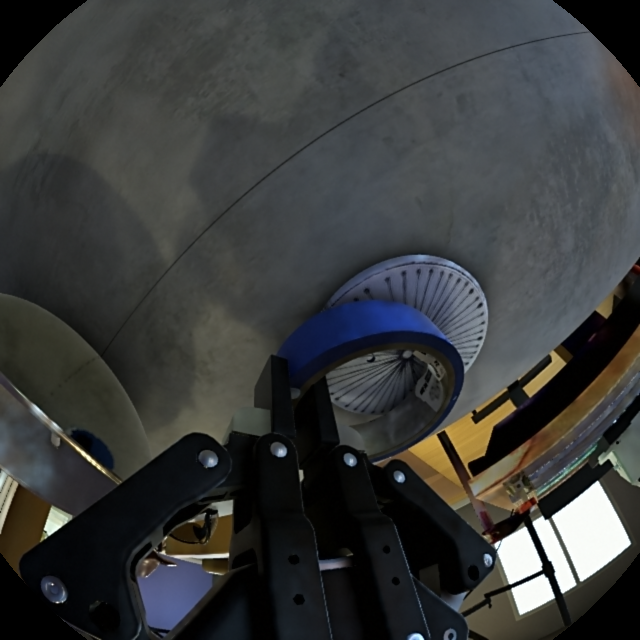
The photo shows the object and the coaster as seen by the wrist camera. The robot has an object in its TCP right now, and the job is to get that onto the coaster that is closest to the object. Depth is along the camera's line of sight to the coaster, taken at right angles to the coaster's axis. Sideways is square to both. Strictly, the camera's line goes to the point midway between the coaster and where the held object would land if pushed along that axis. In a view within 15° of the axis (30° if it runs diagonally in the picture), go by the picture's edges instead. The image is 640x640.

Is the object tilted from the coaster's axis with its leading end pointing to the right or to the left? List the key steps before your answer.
Leading end at (359, 380)
20 mm back along its center line: (370, 409)
If it were straight, that would be at (368, 410)
The difference has a component of 2.5 px to the right
At about 2.12 px/mm, that's 2.5 / 2.12 = 1.2 mm
Its tail end leans asin(1.2 / 20) = 3° that way, so its leading end points to the left
Final answer: left
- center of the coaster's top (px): (408, 353)
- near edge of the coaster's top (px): (378, 269)
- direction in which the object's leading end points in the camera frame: [-0.17, -0.50, 0.85]
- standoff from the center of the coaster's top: 3.8 mm
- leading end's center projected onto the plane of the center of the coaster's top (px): (357, 376)
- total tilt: 3°
